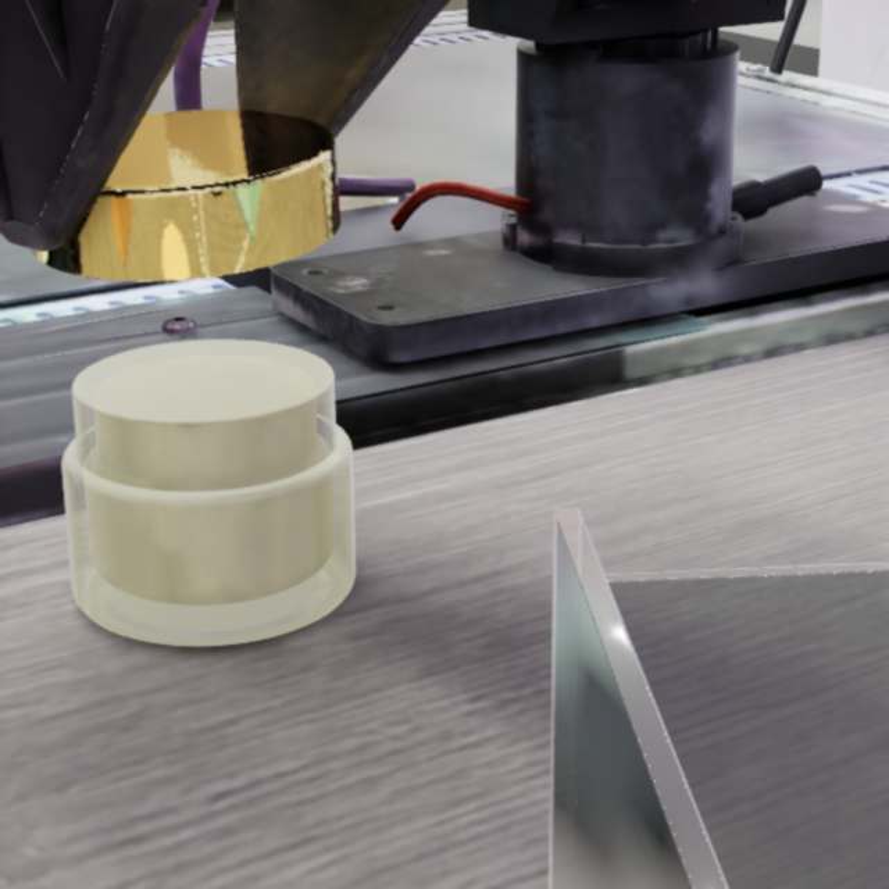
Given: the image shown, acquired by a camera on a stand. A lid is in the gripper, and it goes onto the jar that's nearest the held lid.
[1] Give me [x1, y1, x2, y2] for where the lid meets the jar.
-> [40, 80, 480, 520]
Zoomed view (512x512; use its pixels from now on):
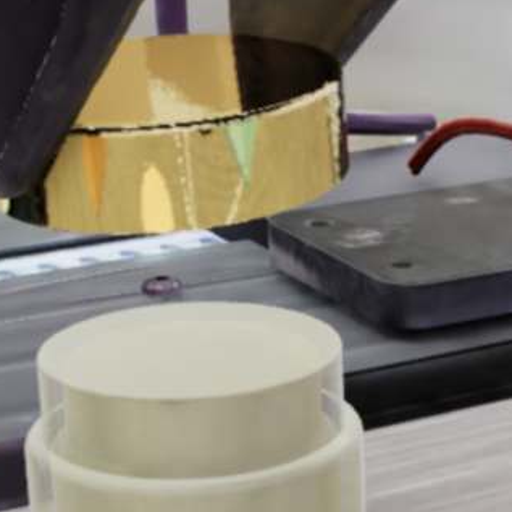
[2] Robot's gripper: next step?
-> Swing the lid's rear end 3° right and 3° away from the camera, pivoting on its bottom. Move the lid 0.16 cm right. Then guide it straight on.
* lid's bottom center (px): (170, 176)
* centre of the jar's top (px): (190, 346)
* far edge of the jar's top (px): (187, 301)
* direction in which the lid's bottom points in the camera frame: [0.04, 0.91, 0.40]
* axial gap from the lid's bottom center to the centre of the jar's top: 2.73 cm
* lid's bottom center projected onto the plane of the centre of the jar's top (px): (180, 344)
